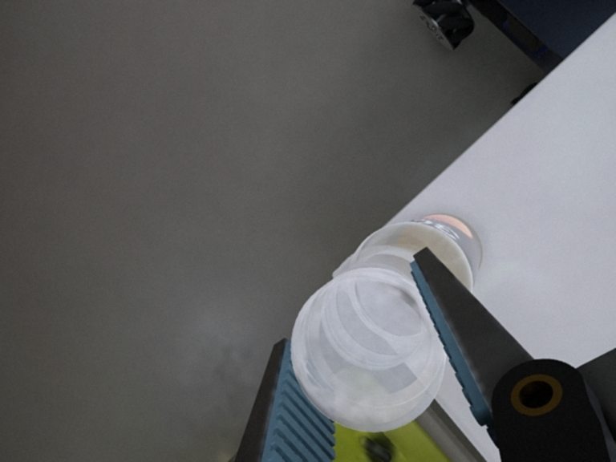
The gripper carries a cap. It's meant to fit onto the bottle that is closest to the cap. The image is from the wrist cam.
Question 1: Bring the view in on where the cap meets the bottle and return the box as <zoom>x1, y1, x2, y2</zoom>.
<zoom>240, 190, 500, 450</zoom>
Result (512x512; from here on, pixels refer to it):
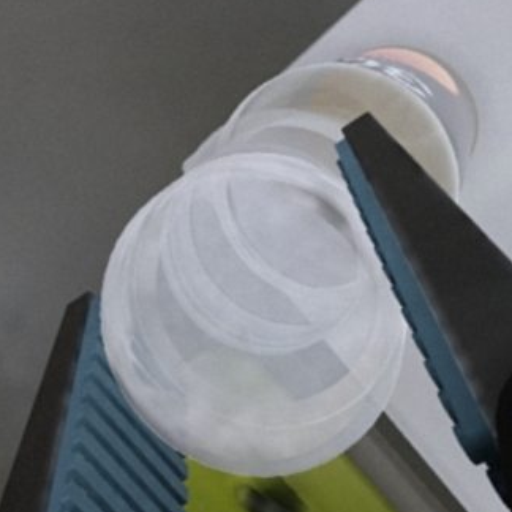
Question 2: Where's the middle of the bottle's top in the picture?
(259, 249)
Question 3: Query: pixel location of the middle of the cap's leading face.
(262, 290)
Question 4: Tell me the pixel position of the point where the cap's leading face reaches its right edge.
(408, 307)
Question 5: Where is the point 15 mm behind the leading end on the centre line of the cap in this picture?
(247, 314)
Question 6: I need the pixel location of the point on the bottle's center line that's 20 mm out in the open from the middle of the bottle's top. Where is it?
(218, 288)
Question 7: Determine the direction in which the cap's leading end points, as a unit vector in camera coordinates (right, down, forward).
[0.29, 0.04, 0.96]
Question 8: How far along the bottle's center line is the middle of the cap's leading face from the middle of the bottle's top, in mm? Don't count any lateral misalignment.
6 mm
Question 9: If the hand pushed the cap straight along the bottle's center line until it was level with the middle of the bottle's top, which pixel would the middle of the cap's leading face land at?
(272, 278)
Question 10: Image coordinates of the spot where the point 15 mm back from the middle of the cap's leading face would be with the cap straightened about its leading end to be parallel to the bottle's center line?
(231, 324)
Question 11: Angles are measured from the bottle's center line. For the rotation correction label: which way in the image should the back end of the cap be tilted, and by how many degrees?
Left, 8°
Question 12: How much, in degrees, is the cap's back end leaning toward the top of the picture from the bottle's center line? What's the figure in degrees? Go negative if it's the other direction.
7
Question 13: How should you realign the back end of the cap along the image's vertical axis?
Tilt it down
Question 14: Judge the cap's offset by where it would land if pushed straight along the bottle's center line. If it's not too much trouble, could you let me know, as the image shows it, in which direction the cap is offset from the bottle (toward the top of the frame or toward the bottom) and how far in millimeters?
Toward the bottom of the frame, 4 mm
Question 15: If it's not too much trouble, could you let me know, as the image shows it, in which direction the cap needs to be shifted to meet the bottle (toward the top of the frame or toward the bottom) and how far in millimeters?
Toward the top of the frame, 4 mm
